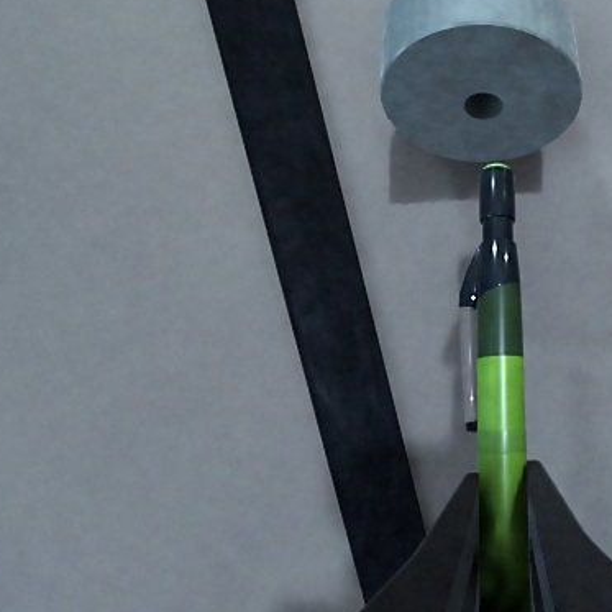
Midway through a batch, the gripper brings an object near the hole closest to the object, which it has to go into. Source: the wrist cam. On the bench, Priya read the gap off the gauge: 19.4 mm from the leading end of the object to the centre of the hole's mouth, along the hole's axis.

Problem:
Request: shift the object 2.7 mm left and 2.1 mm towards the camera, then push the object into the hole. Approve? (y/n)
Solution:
No. Swing the object's back end 3 deg towards the camera, pivoting on its leading end. Then make that move, and slide it straight in.
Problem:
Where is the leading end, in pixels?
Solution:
(496, 169)
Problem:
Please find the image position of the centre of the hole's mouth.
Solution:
(483, 106)
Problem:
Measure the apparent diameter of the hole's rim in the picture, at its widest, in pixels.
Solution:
39 px
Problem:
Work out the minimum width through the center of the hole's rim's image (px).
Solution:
27 px
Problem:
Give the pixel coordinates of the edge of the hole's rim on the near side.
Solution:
(482, 92)
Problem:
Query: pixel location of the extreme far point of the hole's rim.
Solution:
(484, 119)
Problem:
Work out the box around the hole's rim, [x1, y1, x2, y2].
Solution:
[463, 92, 503, 119]
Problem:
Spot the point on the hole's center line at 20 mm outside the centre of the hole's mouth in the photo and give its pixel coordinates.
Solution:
(486, 166)
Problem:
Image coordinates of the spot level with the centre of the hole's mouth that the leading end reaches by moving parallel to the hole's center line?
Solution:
(493, 111)
